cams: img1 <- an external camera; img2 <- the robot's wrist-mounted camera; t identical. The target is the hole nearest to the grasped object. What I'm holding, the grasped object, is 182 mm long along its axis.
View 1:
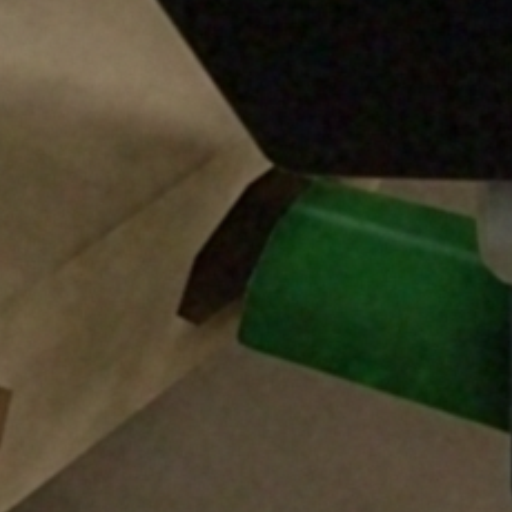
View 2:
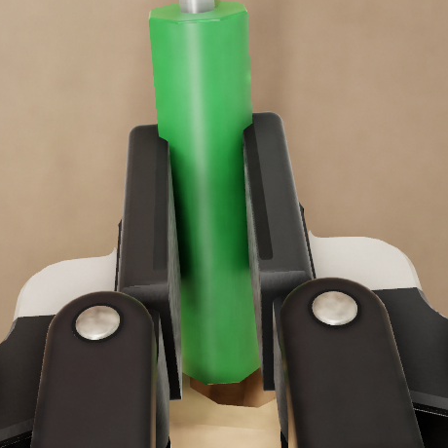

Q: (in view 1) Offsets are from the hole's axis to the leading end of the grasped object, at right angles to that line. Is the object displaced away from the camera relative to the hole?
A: Yes
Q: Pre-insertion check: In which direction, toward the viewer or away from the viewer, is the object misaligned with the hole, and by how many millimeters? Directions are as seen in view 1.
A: Away from the viewer, 3.9 mm
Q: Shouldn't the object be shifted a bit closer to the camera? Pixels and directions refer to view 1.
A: Yes
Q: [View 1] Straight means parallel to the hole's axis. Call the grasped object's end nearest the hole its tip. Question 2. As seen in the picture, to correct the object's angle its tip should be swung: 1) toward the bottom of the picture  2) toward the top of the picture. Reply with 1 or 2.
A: 2
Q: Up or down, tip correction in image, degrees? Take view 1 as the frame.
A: Up 12°
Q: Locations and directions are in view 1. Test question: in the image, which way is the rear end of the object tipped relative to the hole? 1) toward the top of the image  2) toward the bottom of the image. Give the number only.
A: 1
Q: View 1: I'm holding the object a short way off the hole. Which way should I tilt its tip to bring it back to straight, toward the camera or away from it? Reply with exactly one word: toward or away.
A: away
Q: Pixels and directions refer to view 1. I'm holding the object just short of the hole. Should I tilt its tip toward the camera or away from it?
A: Away from the camera.
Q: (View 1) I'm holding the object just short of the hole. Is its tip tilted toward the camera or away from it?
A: Toward the camera.
